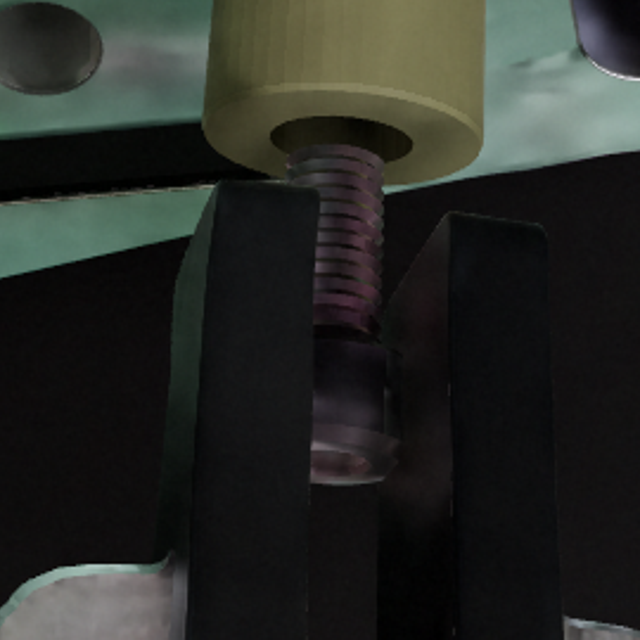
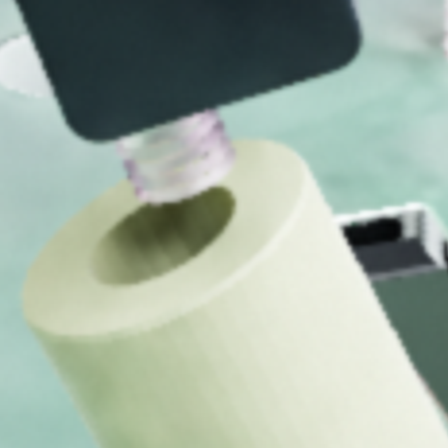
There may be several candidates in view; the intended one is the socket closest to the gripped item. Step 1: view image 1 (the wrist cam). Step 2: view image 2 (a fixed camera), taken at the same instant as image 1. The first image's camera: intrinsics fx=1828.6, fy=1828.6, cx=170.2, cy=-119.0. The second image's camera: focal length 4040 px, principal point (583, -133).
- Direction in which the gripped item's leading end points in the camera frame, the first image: [0.08, -0.84, 0.54]
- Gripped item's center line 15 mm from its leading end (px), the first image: (328, 348)
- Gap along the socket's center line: 3 mm

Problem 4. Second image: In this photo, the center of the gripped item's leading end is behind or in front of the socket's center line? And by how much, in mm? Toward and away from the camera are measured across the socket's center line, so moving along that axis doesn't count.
0 mm

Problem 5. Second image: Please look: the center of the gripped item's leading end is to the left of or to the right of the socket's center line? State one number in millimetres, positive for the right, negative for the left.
+4
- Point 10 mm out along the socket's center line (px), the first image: (335, 260)
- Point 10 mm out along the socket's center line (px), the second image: (101, 124)
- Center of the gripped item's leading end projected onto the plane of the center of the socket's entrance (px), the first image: (337, 125)
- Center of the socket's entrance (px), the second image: (162, 234)
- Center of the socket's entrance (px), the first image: (341, 141)
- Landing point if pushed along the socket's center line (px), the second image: (204, 208)
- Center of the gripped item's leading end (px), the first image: (335, 165)

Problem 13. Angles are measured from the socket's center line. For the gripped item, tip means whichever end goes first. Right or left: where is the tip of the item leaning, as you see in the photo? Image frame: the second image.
left
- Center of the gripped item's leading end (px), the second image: (185, 171)
